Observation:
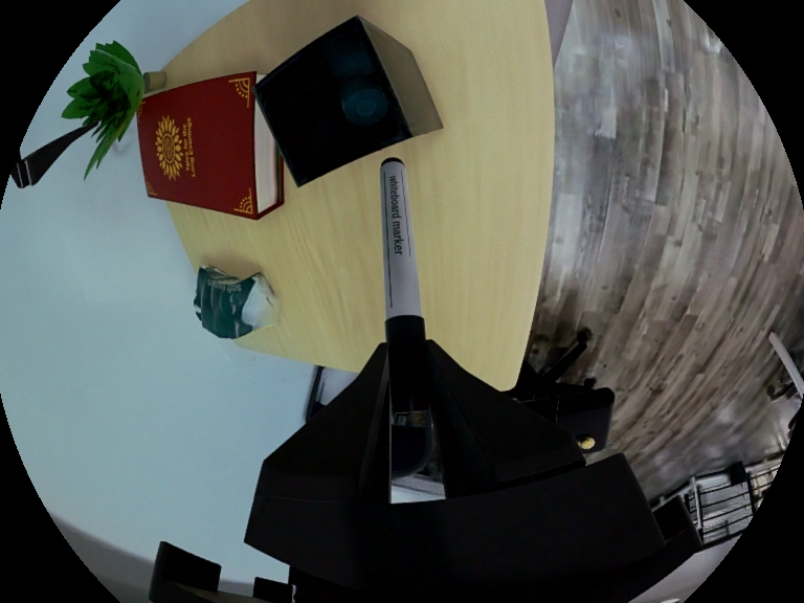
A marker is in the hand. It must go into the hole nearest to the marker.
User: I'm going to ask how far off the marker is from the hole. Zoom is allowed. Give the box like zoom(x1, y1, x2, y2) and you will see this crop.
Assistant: zoom(330, 20, 550, 240)
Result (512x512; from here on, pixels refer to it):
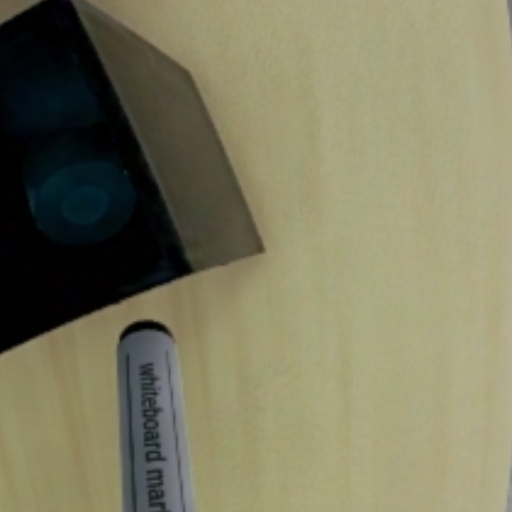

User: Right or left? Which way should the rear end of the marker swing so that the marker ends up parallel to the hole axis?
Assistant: Right

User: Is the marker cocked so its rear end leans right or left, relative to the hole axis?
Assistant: Left

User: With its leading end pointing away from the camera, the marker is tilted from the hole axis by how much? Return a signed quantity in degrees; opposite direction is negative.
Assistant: 7

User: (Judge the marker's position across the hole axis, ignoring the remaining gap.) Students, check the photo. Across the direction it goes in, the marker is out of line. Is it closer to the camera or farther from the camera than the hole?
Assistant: Closer

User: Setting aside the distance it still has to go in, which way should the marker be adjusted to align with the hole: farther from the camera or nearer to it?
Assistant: Farther
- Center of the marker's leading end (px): [145, 338]
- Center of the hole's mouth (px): [85, 205]
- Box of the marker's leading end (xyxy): [118, 317, 173, 357]
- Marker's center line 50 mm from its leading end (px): [156, 476]
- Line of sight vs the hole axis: 32°
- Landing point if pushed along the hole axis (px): [84, 190]
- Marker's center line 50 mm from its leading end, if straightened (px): [200, 479]
